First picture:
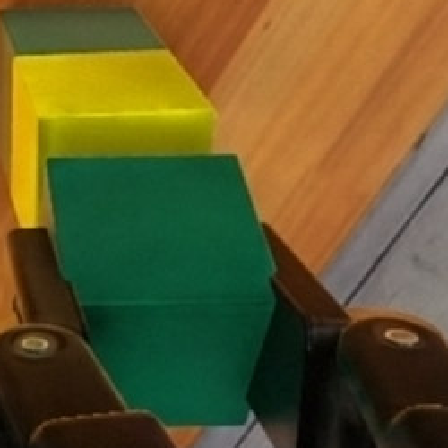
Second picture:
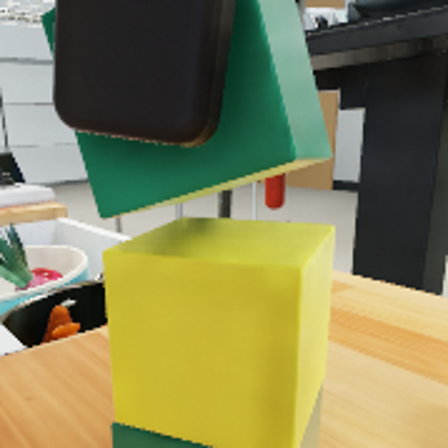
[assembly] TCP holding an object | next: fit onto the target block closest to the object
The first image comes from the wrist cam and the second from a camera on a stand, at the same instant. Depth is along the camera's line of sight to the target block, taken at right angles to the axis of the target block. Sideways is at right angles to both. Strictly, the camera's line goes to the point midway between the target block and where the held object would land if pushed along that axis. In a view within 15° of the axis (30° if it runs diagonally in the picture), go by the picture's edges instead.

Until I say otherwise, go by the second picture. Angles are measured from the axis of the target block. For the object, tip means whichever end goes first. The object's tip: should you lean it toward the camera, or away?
away
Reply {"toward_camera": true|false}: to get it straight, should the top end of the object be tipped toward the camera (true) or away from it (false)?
{"toward_camera": true}
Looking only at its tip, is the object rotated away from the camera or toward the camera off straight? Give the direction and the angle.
Toward the camera, 9°
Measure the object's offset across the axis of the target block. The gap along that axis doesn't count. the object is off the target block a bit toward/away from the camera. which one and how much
away, 1 mm
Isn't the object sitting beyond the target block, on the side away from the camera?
Yes
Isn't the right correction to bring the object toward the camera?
Yes
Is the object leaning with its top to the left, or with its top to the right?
Top to the left
